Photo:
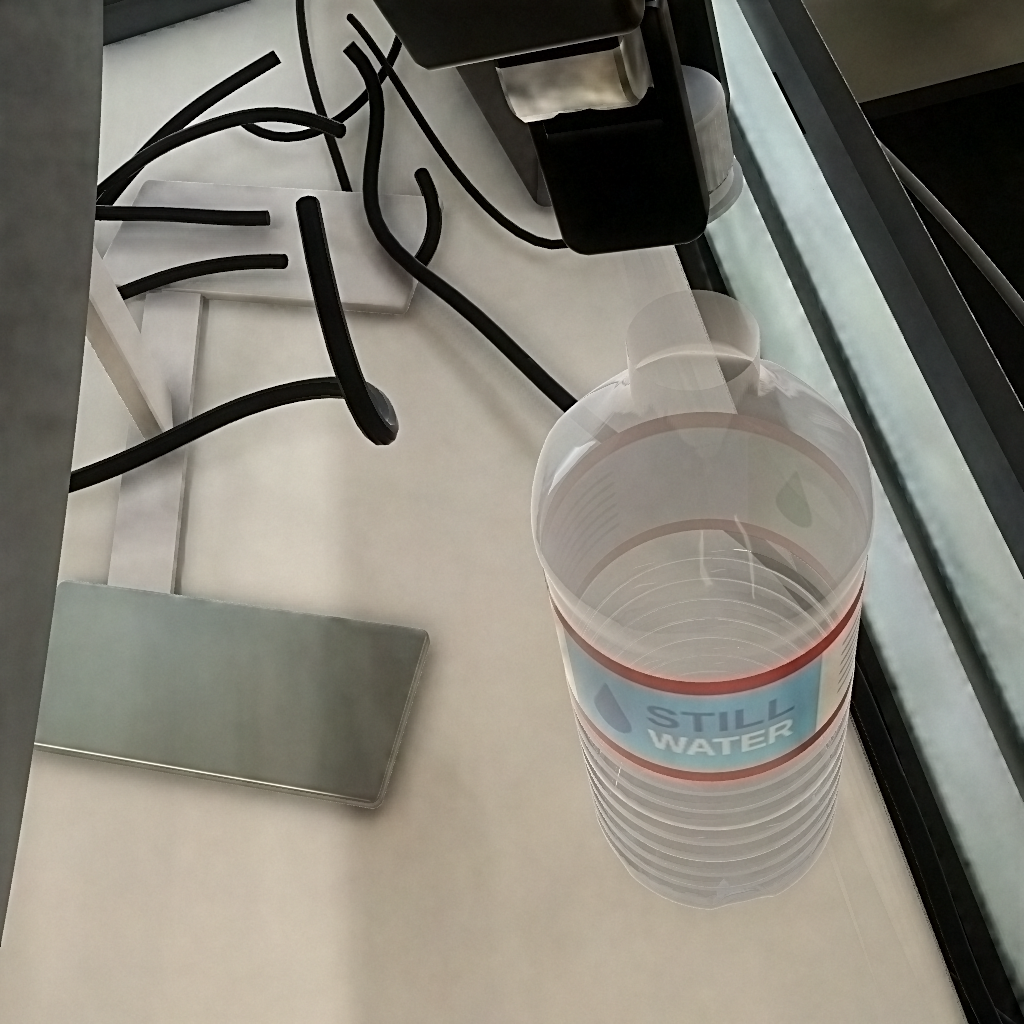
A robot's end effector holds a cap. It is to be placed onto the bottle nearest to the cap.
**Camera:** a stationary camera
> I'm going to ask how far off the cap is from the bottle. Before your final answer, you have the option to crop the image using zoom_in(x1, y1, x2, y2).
zoom_in(380, 0, 950, 570)
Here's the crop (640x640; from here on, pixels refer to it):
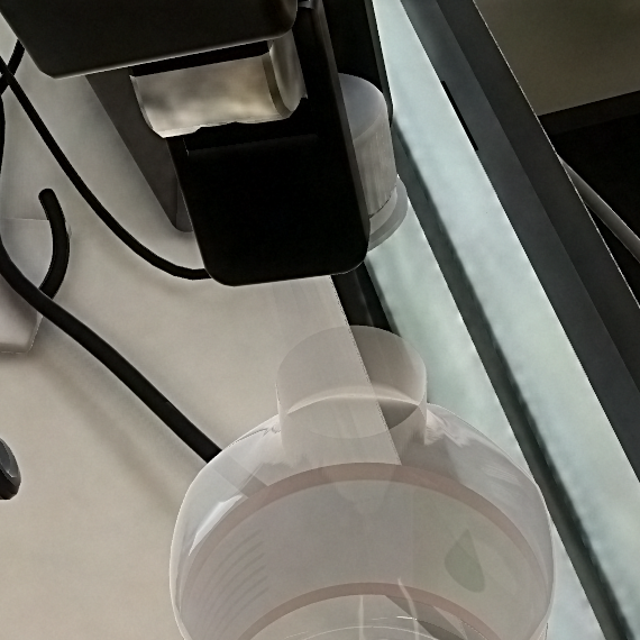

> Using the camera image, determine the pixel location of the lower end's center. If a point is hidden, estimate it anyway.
[310, 220]

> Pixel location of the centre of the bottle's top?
[353, 432]

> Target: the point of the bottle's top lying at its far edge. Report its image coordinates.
[349, 375]

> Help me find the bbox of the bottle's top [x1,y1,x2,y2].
[276, 376, 430, 493]

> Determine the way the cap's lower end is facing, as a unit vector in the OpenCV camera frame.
[0.24, 0.72, 0.66]

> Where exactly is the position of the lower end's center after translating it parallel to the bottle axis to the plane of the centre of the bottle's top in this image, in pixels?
[322, 384]

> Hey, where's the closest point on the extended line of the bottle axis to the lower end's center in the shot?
[345, 270]

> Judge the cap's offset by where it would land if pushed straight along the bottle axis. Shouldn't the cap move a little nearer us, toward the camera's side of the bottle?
Yes

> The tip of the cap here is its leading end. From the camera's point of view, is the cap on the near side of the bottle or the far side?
The far side.

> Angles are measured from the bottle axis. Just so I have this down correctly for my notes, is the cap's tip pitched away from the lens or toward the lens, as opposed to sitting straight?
Toward

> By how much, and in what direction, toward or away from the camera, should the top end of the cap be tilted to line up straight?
12° toward the camera
